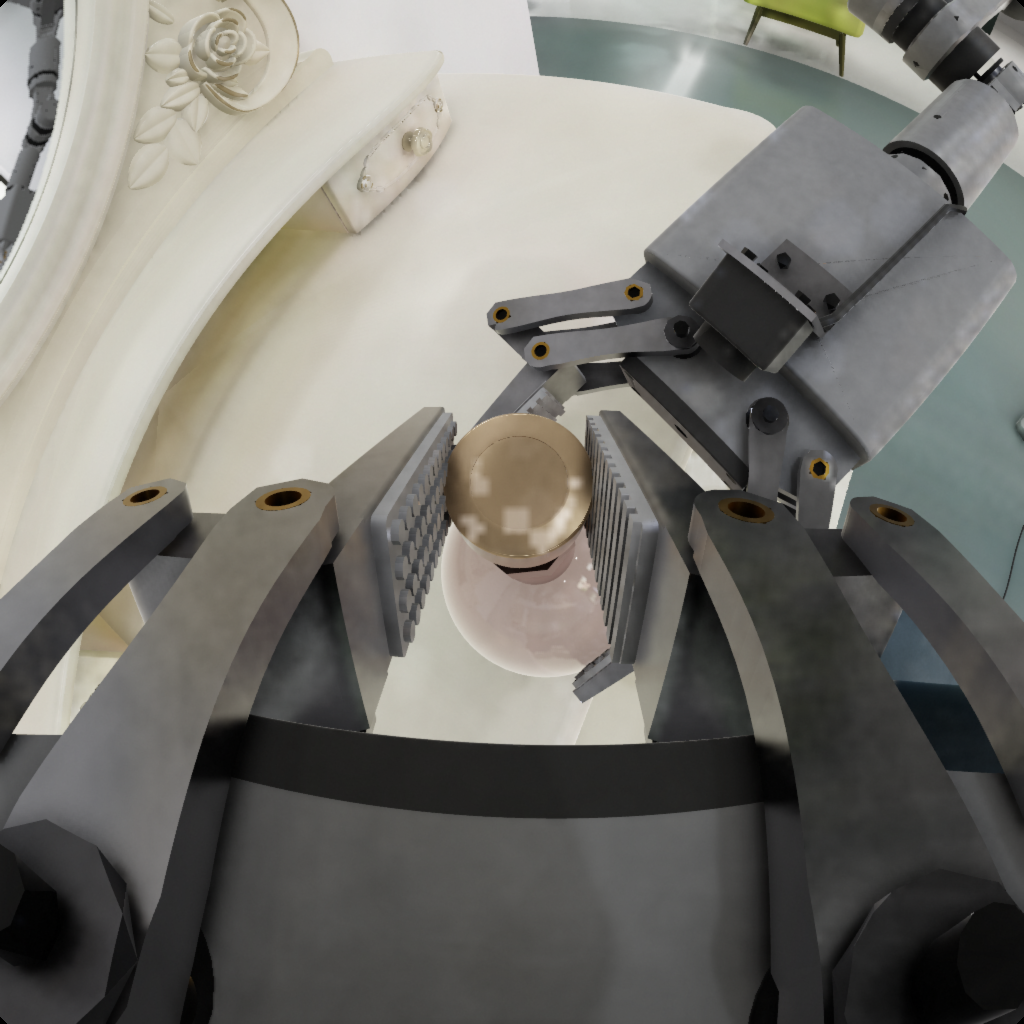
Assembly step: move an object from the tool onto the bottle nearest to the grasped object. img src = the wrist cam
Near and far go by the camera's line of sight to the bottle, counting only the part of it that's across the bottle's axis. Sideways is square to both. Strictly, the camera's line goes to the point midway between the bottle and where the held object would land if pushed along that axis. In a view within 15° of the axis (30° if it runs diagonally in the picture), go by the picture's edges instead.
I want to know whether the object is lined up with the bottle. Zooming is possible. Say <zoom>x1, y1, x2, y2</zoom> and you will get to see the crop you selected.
<zoom>440, 340, 690, 590</zoom>
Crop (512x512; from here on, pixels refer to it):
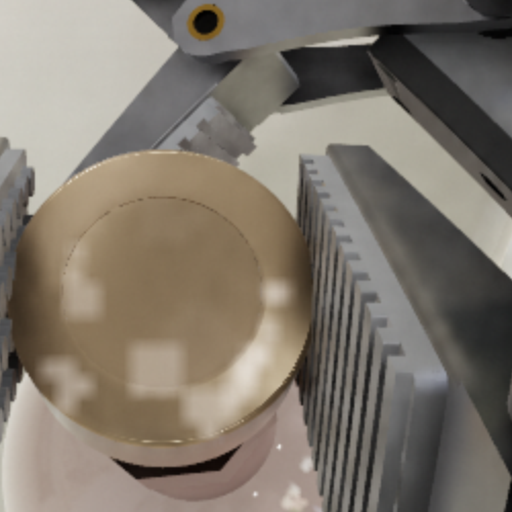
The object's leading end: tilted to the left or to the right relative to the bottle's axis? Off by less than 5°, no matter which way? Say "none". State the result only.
left
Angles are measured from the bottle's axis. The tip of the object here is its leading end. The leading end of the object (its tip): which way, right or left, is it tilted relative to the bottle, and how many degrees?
Left, 6°
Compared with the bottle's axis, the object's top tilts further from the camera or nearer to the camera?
nearer
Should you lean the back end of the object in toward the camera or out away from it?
away
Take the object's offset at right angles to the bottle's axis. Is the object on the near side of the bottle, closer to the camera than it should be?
No
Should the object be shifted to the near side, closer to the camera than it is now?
Yes
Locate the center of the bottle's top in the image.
(170, 374)
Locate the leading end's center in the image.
(163, 330)
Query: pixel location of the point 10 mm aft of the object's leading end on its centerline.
(162, 303)
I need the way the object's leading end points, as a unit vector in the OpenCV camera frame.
[0.03, 0.24, 0.97]
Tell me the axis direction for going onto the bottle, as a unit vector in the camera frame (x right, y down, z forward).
[0.15, 0.24, 0.96]
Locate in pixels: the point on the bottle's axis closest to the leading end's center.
(163, 363)
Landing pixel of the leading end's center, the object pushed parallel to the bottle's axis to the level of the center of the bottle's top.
(170, 342)
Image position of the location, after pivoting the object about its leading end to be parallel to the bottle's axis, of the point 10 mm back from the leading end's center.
(149, 303)
